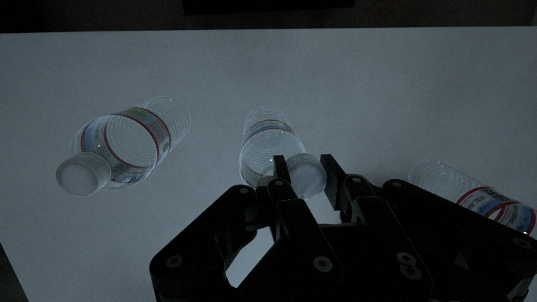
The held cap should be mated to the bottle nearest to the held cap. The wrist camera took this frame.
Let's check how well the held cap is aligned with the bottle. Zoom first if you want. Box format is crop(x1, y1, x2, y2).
crop(220, 80, 360, 220)
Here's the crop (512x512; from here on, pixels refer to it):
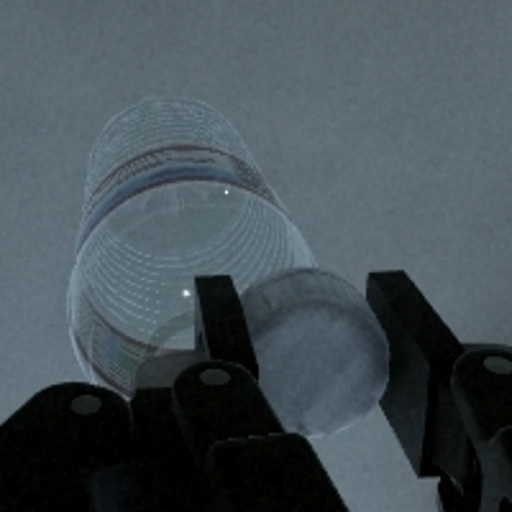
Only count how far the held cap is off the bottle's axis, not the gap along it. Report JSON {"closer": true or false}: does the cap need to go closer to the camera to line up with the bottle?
{"closer": false}
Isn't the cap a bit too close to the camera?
Yes
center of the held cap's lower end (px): (299, 336)
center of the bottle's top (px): (208, 374)
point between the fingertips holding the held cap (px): (295, 317)
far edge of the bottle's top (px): (227, 432)
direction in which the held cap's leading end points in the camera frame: [-0.05, -0.35, 0.93]
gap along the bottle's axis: 0.0184 m
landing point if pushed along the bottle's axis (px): (283, 299)
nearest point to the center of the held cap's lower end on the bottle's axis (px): (217, 417)
